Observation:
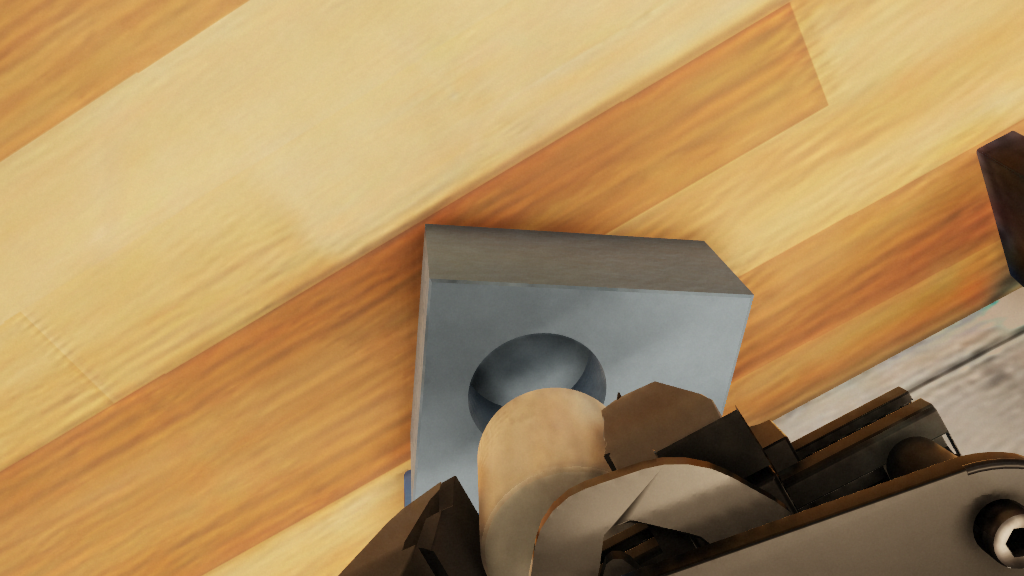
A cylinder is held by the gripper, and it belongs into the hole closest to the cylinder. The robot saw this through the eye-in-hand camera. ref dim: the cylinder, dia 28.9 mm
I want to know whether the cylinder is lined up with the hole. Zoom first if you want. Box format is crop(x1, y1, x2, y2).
crop(350, 176, 750, 576)
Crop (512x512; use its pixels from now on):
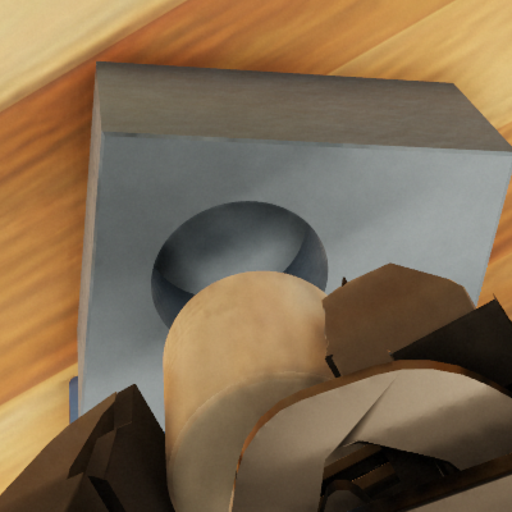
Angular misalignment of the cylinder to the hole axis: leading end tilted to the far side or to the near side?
far side
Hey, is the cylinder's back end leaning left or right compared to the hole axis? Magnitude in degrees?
left, 2 degrees
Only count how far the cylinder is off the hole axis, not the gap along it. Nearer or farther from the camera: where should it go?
farther
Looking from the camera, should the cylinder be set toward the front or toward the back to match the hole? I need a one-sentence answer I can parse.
It should be set toward the back.
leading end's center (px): (258, 355)
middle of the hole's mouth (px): (240, 280)
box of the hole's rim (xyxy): [151, 201, 327, 353]
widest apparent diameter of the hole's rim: 179 px
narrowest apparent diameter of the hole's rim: 149 px
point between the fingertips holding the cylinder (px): (272, 409)
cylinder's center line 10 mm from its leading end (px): (265, 389)
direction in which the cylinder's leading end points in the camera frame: [-0.06, -0.29, 0.95]
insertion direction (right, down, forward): [-0.12, -0.42, 0.90]
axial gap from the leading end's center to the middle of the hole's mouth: 26.8 mm
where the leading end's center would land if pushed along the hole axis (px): (232, 261)
